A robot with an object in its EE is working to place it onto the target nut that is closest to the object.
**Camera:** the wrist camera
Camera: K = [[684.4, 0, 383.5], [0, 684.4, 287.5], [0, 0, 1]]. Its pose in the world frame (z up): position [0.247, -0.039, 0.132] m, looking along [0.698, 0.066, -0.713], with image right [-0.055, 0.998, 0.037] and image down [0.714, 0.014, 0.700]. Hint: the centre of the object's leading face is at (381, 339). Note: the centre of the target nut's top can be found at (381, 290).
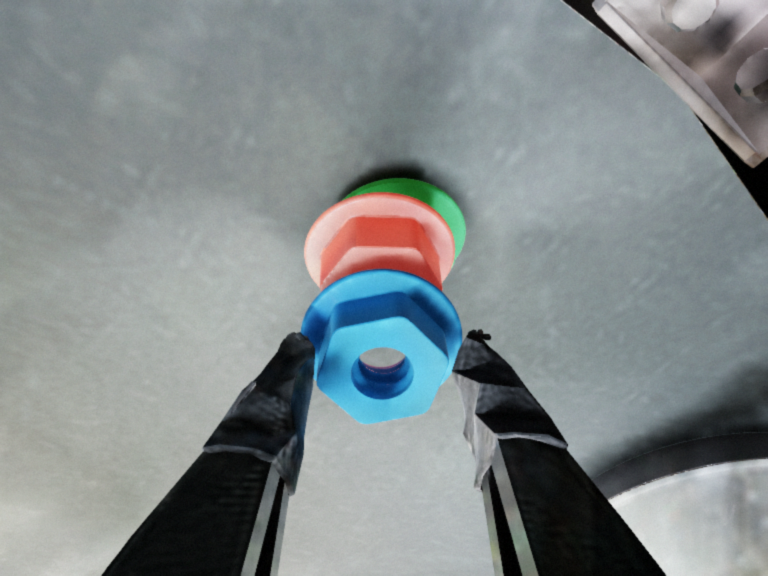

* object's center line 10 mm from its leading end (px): (382, 365)
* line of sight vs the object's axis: 32°
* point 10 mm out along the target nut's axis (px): (383, 324)
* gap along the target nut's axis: 8.7 mm
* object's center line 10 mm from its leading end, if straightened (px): (382, 376)
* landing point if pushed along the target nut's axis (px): (379, 309)
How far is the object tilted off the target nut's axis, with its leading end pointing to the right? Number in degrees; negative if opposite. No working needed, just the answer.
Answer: 0
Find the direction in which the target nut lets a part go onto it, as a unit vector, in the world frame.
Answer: [0.00, 0.00, -1.00]
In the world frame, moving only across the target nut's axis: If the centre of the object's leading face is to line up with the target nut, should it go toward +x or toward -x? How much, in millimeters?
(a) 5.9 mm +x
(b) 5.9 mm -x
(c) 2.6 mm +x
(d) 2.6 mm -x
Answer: b
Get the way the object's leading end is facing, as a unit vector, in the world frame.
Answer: [0.28, 0.03, -0.96]
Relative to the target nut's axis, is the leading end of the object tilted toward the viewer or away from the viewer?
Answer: away
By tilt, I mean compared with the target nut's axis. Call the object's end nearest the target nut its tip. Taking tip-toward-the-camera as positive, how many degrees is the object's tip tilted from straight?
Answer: -17 degrees
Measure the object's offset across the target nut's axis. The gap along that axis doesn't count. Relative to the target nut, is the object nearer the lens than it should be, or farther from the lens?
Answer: Farther
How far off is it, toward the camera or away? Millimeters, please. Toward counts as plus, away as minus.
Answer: -5.9 mm
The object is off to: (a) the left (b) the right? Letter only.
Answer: a
